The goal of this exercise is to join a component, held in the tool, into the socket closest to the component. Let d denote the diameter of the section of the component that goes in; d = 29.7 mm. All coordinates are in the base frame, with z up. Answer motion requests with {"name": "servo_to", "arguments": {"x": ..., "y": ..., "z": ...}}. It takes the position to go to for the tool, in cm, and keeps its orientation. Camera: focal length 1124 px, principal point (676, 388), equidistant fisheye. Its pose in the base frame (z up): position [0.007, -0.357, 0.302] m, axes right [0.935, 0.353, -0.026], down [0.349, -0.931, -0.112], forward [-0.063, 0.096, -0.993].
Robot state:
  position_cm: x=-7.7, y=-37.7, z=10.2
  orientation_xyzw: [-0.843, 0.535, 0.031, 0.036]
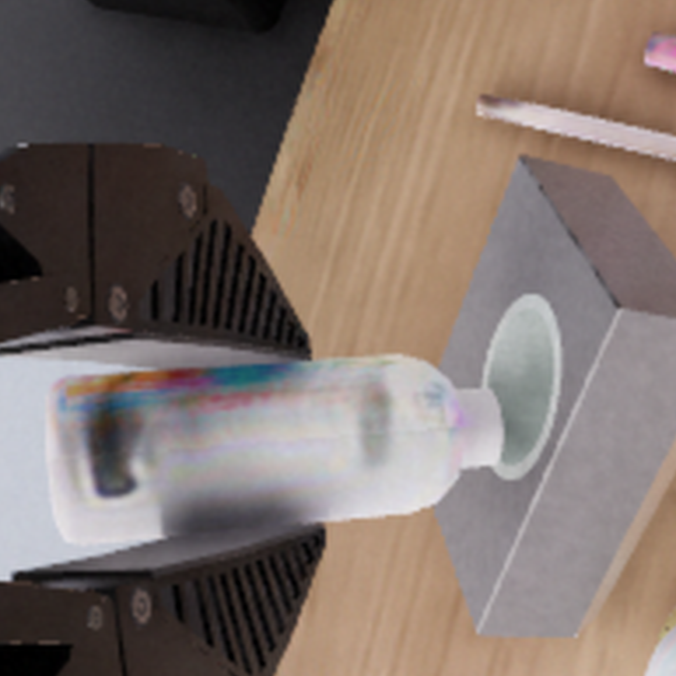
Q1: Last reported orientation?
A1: [-0.843, 0.535, 0.031, 0.036]
